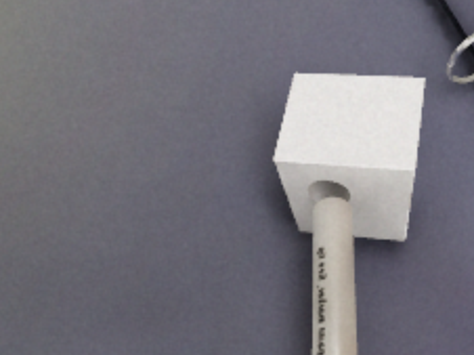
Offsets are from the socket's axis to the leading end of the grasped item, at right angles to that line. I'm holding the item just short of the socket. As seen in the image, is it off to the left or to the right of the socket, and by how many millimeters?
To the right, 2 mm
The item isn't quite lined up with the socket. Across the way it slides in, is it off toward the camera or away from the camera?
toward
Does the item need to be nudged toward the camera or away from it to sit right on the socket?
Away from it
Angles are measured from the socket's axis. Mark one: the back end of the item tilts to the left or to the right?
right
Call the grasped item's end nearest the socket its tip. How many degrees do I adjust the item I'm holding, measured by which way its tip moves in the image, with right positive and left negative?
9°
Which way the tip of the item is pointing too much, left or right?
It points too much to the left.
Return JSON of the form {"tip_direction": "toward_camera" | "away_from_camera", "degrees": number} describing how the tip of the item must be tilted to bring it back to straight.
{"tip_direction": "toward_camera", "degrees": 7}
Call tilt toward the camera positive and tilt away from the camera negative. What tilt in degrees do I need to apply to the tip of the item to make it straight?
+7°
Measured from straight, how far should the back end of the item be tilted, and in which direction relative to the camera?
7°, away from the camera
